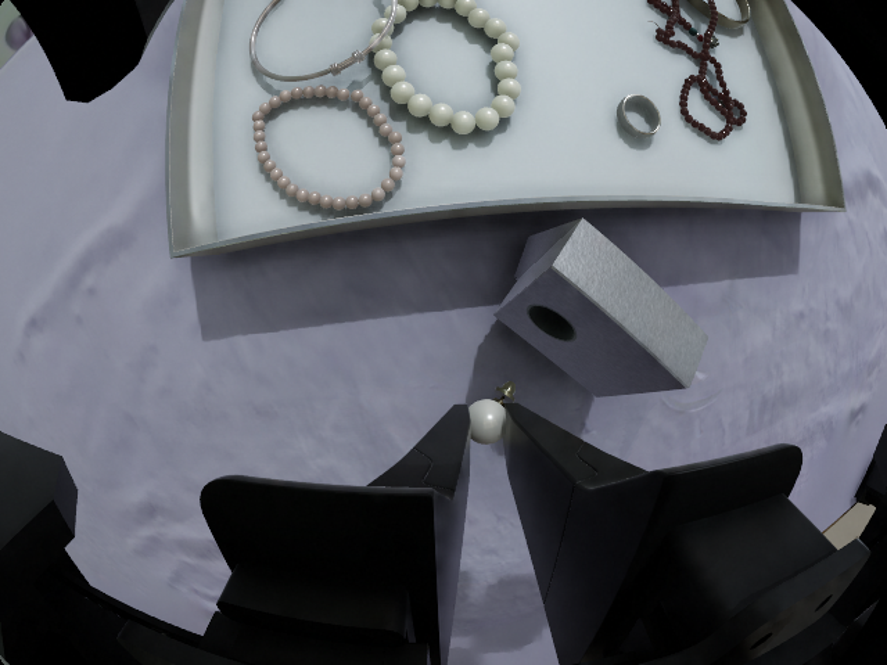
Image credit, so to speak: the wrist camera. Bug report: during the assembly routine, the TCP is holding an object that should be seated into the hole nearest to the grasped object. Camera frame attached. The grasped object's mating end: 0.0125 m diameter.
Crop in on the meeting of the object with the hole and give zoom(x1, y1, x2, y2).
zoom(400, 250, 630, 480)
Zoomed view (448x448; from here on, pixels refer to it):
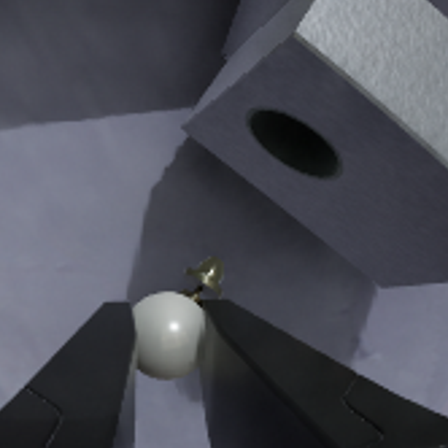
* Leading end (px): [219, 259]
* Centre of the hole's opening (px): [293, 144]
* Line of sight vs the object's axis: 75°
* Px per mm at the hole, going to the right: 6.1
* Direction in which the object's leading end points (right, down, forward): [0.58, -0.77, 0.26]
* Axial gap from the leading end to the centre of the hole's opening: 24 mm
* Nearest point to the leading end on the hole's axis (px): [216, 263]
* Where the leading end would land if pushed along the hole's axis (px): [297, 138]
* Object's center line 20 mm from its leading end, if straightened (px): [143, 369]
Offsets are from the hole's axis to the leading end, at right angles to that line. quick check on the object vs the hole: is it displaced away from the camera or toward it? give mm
toward the camera, 3 mm
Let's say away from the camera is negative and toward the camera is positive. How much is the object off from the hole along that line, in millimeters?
+3 mm
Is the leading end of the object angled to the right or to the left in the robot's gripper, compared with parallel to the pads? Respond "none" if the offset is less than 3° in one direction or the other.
Right
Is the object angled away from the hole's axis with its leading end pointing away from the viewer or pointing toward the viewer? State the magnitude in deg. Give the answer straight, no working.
0°
